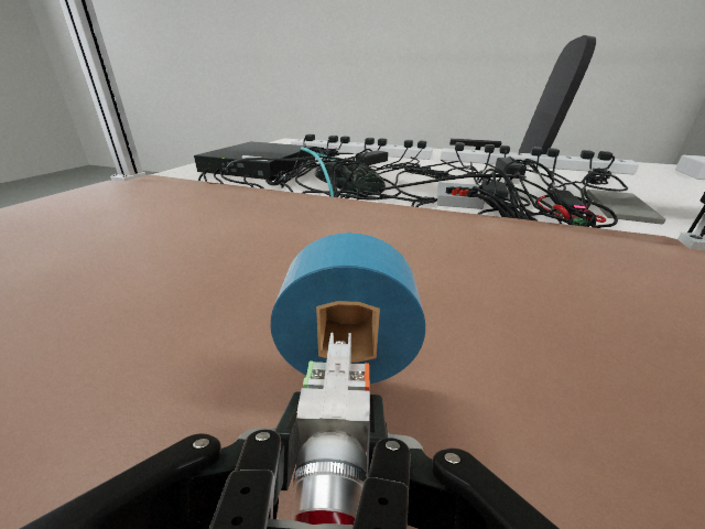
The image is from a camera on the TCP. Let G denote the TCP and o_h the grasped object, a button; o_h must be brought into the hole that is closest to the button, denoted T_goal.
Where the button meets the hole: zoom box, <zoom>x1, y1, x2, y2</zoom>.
<zoom>170, 189, 510, 529</zoom>
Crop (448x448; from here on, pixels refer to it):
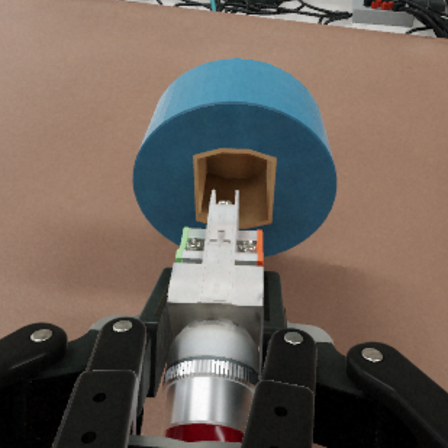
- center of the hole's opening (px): (234, 190)
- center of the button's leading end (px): (226, 215)
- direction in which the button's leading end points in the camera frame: [0.04, -0.58, 0.81]
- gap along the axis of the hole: 16.5 mm
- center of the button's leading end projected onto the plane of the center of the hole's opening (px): (228, 189)
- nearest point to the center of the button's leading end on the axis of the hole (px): (232, 217)
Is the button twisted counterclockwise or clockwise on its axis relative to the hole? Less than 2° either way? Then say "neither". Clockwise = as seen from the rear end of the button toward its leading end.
neither
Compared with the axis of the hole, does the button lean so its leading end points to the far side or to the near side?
near side
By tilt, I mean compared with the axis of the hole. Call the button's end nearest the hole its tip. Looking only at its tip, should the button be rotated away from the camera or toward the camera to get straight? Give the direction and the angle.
Away from the camera, 7°
